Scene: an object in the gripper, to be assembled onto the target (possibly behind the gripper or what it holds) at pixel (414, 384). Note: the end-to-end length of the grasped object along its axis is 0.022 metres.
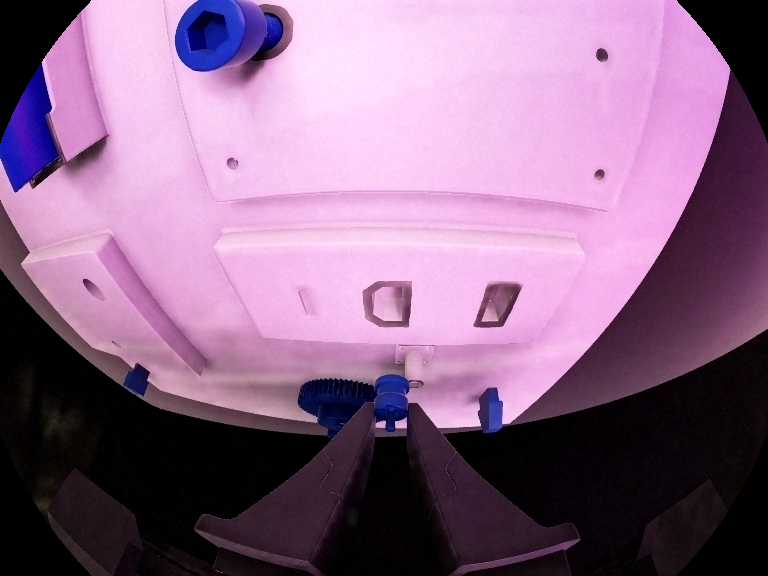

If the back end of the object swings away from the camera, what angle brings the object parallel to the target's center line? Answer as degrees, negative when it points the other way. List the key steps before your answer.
If it were straight, the object would be seen about 66° from end-on
It's seen about 54° from end-on
Its back end leans 66 - 54 = 12° towards the camera, so its leading end points away from the camera
Final answer: 12
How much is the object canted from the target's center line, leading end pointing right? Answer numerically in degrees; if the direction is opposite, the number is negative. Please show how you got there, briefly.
Leading end at (392, 383)
20 mm back along its center line: (390, 425)
If it were straight, that would be at (390, 429)
The difference has a component of 0.2 px right
At about 2.63 px/mm, that's 0.2 / 2.63 = 0.1 mm
Its back end leans asin(0.1 / 20) = 0° that way
Final answer: 0
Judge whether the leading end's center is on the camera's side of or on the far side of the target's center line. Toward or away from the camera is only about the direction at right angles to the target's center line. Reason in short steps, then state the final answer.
Leading end at (392, 383), target at (414, 384)
Gap along the axis ≈ 2.1 mm
Pushed straight on, it lands at (392, 378)
Its miss has a component of 5.6 px towards the camera
Scale that way ≈ 0.93 px/mm
Offset = 5.6 / 0.93 = 6.0 mm
Final answer: Camera's side
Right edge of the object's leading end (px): (409, 383)
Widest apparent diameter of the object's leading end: 35 px
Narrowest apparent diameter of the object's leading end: 20 px
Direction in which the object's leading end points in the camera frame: [0.05, -0.57, 0.82]
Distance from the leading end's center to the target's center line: 11.3 mm
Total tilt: 12 degrees
